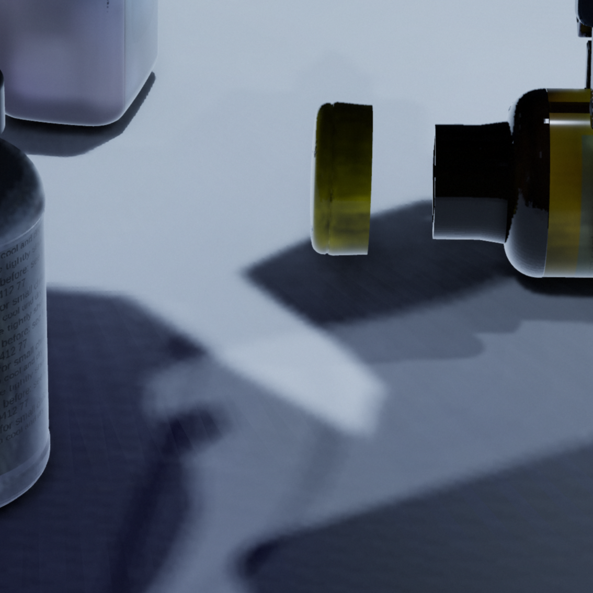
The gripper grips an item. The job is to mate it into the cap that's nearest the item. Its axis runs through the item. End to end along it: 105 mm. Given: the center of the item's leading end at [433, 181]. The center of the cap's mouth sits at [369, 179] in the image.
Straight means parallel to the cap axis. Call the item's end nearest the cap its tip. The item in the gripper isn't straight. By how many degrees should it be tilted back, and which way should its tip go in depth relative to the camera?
2°, tip toward the camera
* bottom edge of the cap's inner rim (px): [367, 249]
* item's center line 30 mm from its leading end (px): [547, 182]
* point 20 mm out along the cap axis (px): [445, 181]
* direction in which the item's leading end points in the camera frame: [-1.00, -0.02, 0.04]
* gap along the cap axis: 17 mm
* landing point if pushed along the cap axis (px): [369, 179]
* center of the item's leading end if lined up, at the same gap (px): [434, 181]
